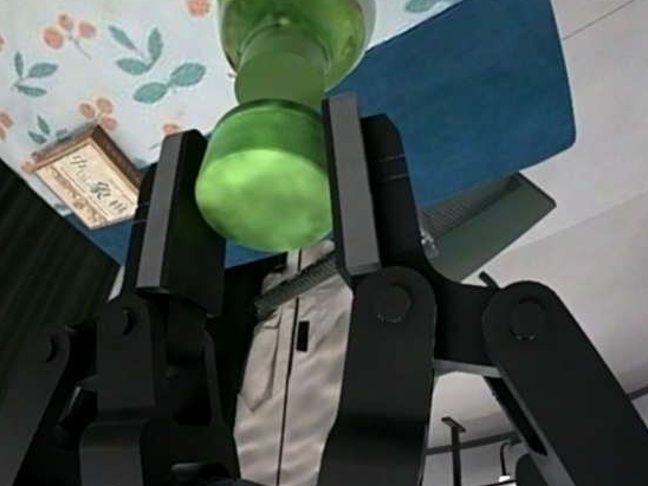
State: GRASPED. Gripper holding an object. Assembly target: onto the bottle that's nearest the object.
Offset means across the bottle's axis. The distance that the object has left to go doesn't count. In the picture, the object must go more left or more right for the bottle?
More left
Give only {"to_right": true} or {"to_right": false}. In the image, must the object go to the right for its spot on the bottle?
{"to_right": false}
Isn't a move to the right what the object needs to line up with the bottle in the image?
No
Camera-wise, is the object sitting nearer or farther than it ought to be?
nearer
